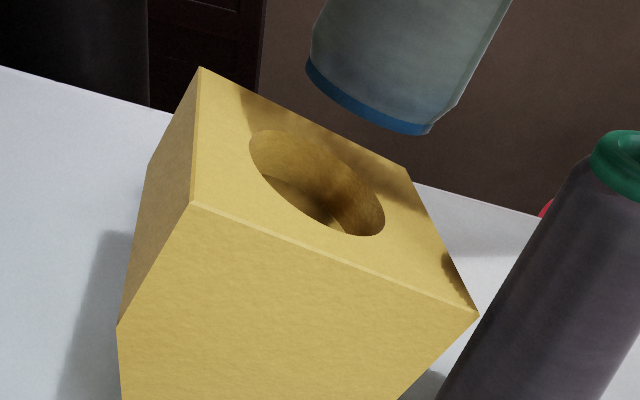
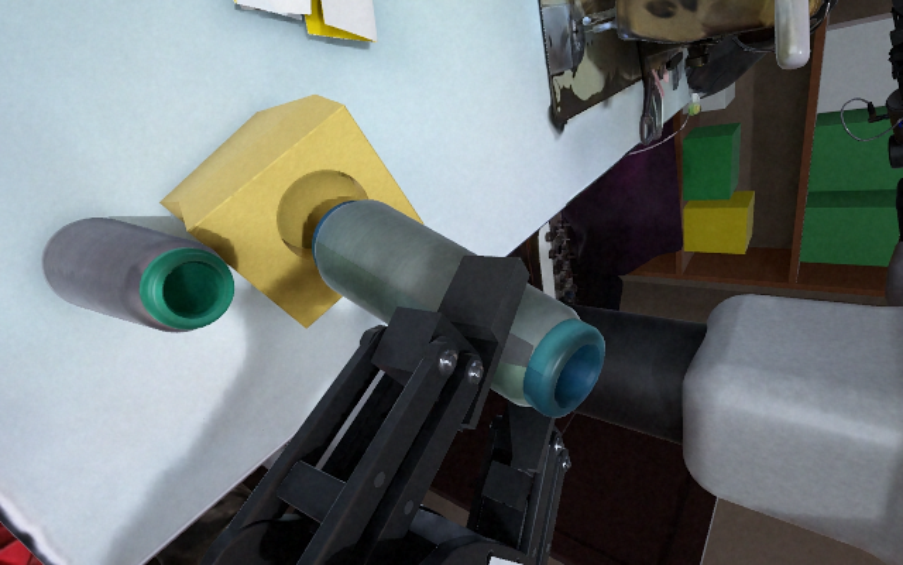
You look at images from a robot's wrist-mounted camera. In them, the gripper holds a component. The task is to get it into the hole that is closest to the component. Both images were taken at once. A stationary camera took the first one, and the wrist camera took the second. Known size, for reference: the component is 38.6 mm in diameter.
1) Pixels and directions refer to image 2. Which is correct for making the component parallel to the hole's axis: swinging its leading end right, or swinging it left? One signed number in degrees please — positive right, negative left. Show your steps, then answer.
Leading end at x=353, y=243
50 mm back along its center line: x=427, y=286
If it were straight, that would be at x=413, y=301
The difference has a component of 15.6 px right
At about 2.92 px/mm, that's 15.6 / 2.92 = 5.3 mm
Its tail end leans asin(5.3 / 50) = 6° that way, so its leading end points left
So: 6
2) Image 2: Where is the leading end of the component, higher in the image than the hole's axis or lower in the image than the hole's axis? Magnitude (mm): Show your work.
Leading end at x=353, y=243, hole at x=326, y=217
Gap along the axis ≈ 24.8 mm
Pushed straight in, it lands at x=332, y=222
Its miss has a component of 6.2 px toward the bottom of the picture
Scale that way ≈ 2.17 px/mm
Offset = 6.2 / 2.17 = 2.9 mm
So: Lower, 2.9 mm
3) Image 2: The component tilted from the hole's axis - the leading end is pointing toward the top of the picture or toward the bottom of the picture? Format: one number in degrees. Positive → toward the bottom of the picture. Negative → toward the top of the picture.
4
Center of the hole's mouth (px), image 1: x=319, y=180
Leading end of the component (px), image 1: x=368, y=95
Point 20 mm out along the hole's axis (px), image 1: x=362, y=118
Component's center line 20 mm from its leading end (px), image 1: x=409, y=20
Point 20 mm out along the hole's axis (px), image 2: x=343, y=233
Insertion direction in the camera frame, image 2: [-0.54, -0.43, 0.73]
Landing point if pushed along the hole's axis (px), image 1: x=316, y=171
